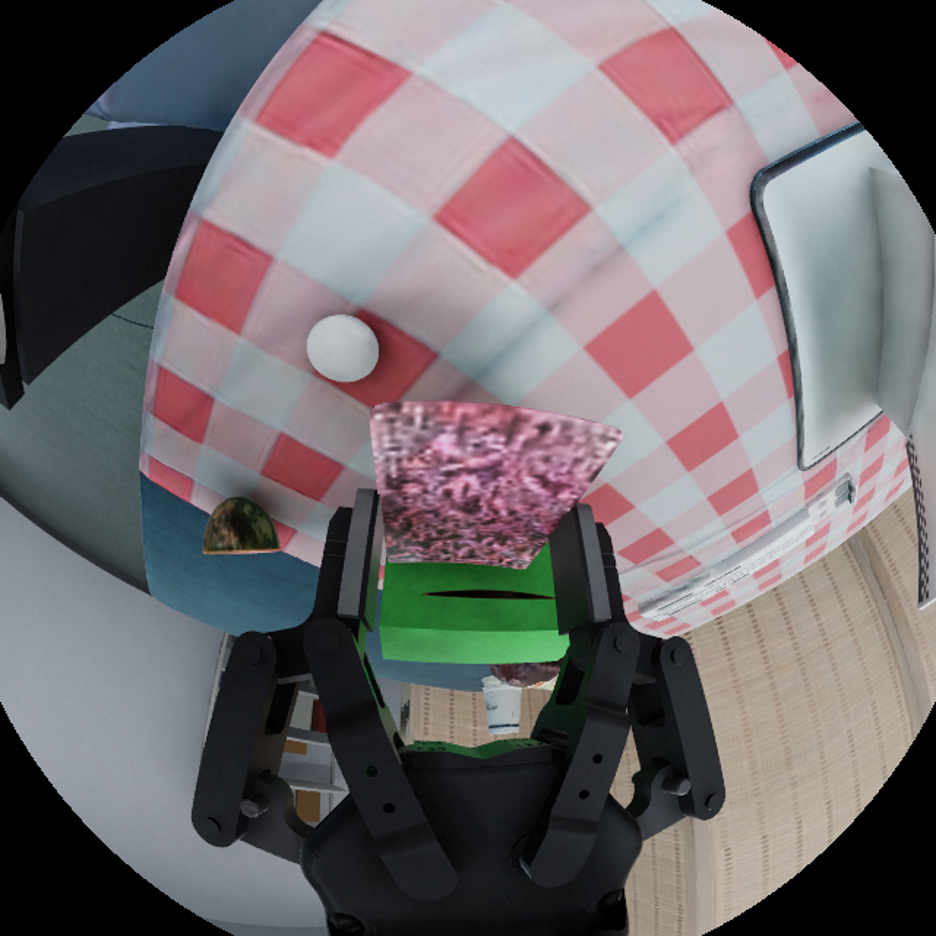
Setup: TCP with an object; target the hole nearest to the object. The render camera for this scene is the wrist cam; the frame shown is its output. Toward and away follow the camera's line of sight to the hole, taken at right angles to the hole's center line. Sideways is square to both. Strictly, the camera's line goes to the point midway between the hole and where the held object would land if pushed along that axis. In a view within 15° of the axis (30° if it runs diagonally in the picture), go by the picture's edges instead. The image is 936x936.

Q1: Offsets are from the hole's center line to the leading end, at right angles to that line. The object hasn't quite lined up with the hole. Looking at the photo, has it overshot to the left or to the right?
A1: It has overshot to the left.
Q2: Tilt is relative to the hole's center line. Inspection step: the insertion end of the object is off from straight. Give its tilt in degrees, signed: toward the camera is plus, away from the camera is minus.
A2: -8.3°
